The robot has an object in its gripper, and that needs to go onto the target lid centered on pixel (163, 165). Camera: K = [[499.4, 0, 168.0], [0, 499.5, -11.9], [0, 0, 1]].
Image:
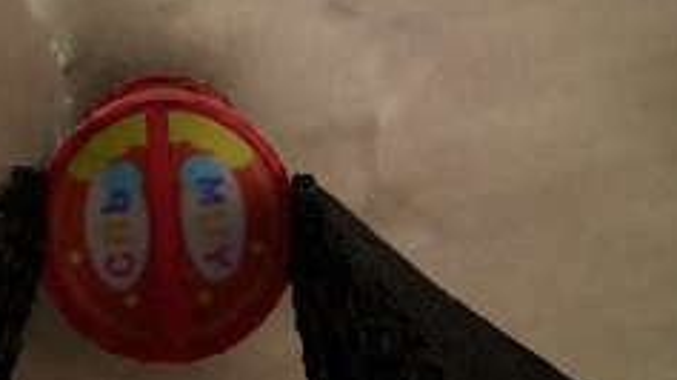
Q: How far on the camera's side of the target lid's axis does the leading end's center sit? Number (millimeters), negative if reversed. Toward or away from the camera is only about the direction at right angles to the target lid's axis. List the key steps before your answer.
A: Leading end at (166, 216), target lid at (163, 165)
Gap along the axis ≈ 38.4 mm
Pushed straight on, it lands at (166, 156)
Its miss has a component of 9.2 px closer to the camera
Scale that way ≈ 3.66 px/mm
Offset = 9.2 / 3.66 = 2.5 mm
Answer: 2.5

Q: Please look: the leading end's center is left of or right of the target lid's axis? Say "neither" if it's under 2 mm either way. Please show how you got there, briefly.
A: Leading end at (166, 216), target lid at (163, 165)
Gap along the axis ≈ 38.4 mm
Pushed straight on, it lands at (166, 156)
Its miss has a component of 2.5 px right
Scale that way ≈ 3.63 px/mm
Offset = 2.5 / 3.63 = 0.7 mm
Answer: neither
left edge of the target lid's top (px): (72, 164)
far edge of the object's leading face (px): (164, 345)
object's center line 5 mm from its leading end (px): (166, 227)
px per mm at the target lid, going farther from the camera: 3.7
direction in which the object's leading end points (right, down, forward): [0.00, 0.04, 1.00]
